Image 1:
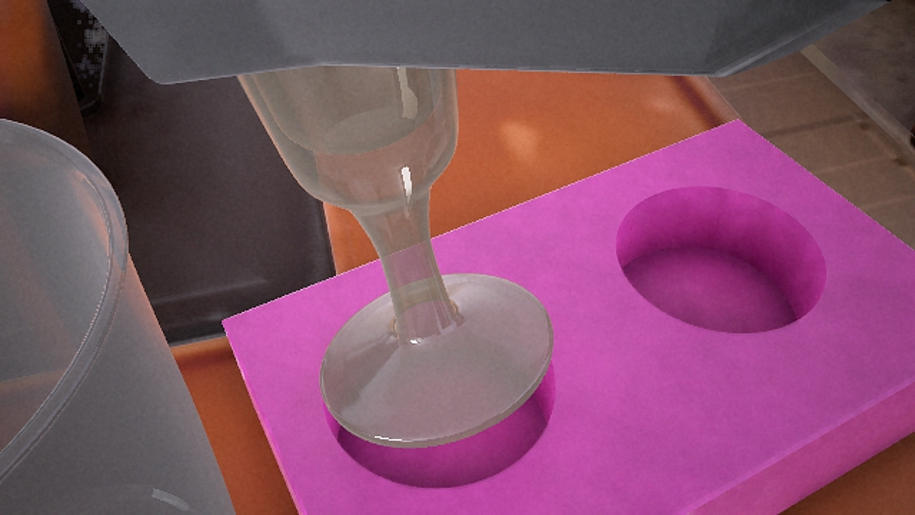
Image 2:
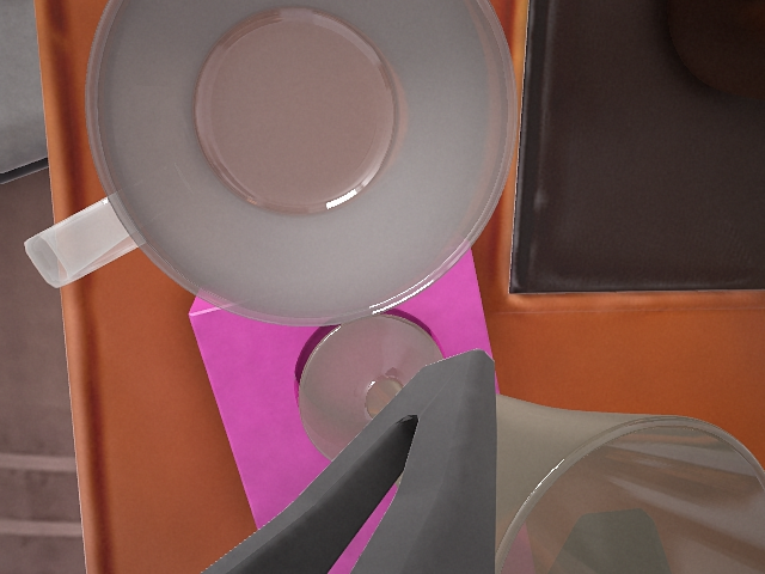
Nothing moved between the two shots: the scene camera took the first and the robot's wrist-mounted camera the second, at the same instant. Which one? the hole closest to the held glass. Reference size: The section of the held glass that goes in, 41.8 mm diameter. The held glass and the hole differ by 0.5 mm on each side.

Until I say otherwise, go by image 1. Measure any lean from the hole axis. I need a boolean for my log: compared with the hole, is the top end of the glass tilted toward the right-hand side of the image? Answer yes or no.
no

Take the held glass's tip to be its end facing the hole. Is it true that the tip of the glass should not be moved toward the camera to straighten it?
Yes

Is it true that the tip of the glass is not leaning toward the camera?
No

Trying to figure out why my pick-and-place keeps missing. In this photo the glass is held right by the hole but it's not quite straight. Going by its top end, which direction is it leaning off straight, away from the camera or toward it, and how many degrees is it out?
Away from the camera, 12°
